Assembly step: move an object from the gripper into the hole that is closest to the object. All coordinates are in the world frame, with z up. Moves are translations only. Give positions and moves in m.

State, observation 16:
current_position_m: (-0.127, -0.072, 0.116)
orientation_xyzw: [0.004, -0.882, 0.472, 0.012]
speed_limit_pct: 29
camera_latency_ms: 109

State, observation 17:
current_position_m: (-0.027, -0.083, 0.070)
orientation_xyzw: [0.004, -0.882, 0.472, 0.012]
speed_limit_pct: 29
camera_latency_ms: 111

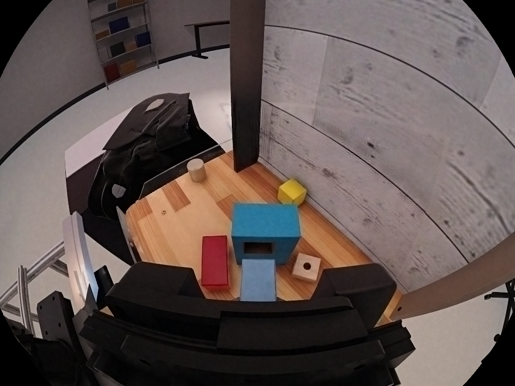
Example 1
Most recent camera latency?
111 ms
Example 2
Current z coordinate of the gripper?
0.070 m
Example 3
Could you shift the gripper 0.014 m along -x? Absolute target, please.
(-0.041, -0.083, 0.070)
